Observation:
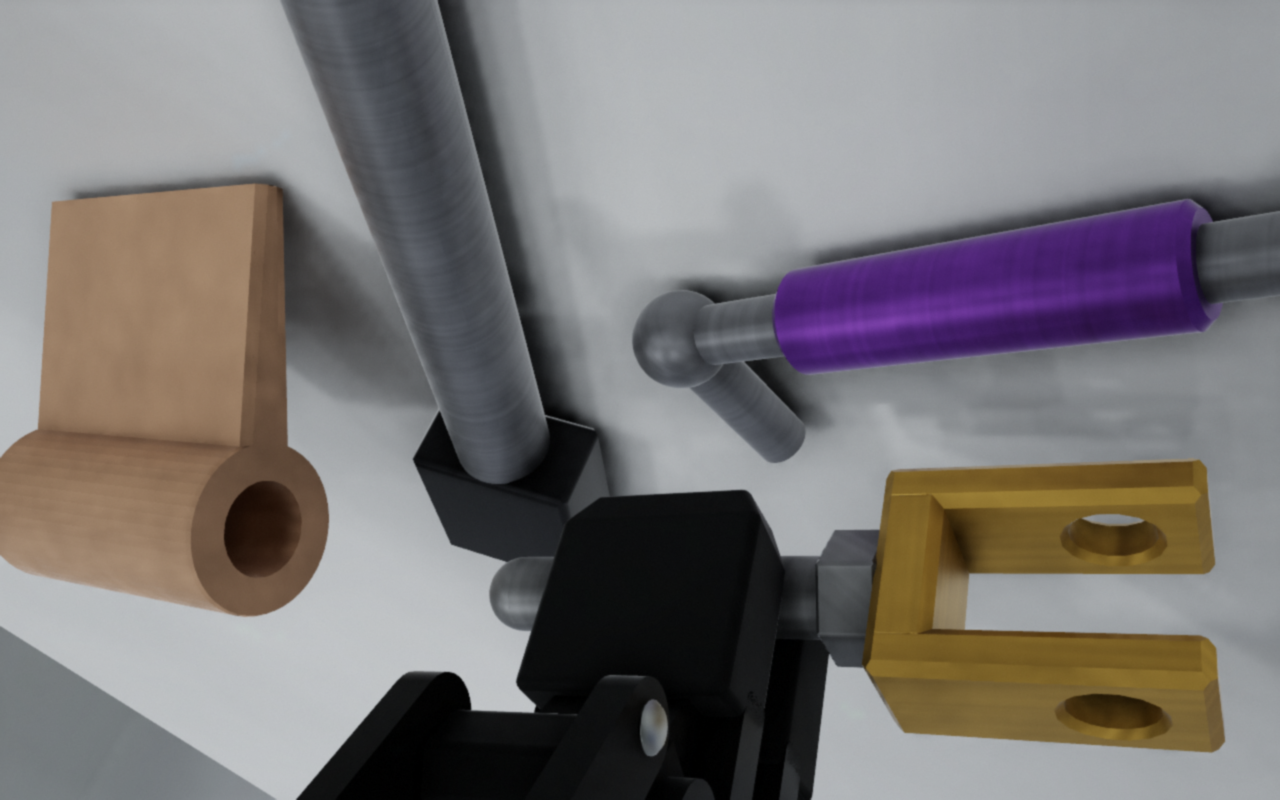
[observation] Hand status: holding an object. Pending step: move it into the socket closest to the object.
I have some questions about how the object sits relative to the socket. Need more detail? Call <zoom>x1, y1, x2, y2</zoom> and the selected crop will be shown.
<zoom>100, 290, 600, 790</zoom>
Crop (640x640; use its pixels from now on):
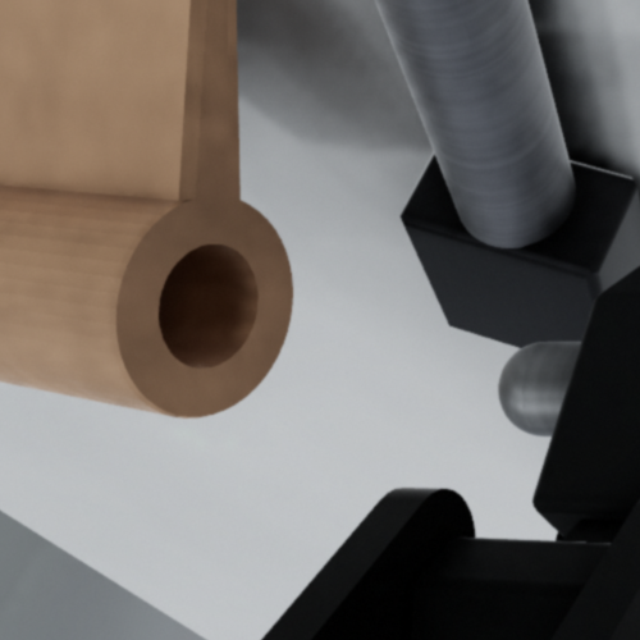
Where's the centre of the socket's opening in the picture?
(210, 306)
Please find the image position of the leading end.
(506, 388)
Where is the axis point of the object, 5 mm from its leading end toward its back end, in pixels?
(562, 389)
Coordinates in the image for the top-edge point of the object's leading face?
(508, 350)
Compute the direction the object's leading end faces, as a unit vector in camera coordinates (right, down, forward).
[-0.89, 0.06, 0.45]
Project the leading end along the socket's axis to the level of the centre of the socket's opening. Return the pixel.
(202, 340)
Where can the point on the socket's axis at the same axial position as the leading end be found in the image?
(513, 348)
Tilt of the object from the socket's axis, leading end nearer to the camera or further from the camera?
Nearer
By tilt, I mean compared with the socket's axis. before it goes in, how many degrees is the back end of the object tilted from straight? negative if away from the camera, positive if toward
-4°
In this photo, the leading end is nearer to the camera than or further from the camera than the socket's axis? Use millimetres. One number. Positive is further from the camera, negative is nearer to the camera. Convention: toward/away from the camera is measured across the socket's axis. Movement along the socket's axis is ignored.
0
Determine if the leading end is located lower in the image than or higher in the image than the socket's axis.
Lower
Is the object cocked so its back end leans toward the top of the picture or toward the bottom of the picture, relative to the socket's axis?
Up
